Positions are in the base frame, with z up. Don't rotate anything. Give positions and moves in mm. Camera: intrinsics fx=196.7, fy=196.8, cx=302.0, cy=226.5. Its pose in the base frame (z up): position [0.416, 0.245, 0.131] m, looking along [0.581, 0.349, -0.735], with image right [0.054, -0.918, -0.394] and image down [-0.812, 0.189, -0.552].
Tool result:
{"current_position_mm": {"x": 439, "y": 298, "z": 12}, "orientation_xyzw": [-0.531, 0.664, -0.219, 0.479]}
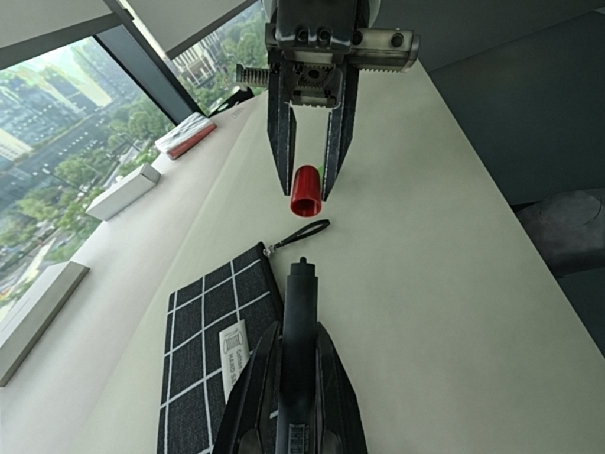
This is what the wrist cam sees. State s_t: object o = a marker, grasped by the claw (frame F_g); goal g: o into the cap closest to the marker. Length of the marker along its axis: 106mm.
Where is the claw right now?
{"x": 439, "y": 298, "z": 12}
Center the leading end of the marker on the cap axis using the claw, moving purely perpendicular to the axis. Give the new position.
{"x": 439, "y": 291, "z": 28}
